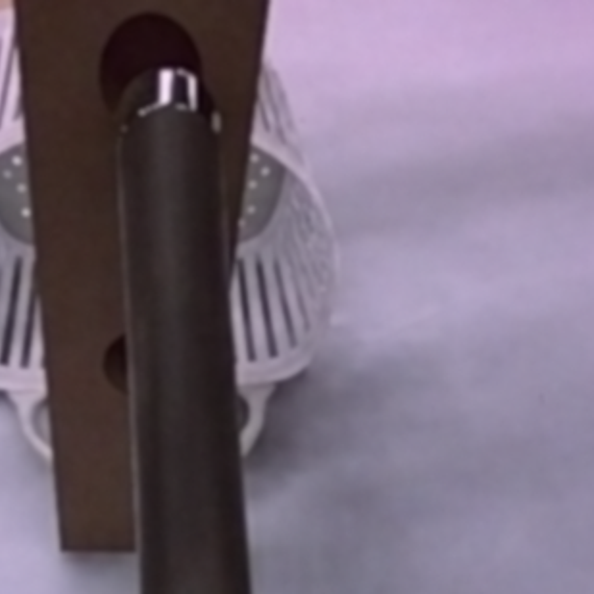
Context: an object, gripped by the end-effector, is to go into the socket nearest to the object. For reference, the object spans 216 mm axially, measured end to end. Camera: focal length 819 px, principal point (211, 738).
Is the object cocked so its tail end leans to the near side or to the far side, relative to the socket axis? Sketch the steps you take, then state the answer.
If it were straight, the object would be seen about 25° from end-on
It's seen about 41° from end-on
Its tail end leans 41 - 25 = 16° to the far side, so its leading end points to the near side
Answer: Far side

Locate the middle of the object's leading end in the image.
(167, 113)

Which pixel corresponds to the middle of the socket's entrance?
(151, 79)

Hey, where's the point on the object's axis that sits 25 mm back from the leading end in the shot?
(174, 230)

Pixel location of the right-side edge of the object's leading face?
(218, 109)

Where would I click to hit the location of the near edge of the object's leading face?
(163, 62)

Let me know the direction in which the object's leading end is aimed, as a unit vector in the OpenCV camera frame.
[-0.06, -0.98, 0.19]

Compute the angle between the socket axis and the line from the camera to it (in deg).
24

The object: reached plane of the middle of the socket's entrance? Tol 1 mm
No

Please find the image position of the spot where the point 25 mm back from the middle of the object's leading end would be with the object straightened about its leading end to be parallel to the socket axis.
(174, 192)

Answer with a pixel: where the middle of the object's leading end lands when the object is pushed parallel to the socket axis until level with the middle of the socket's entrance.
(163, 74)

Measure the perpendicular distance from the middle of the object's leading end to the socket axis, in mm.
2.4
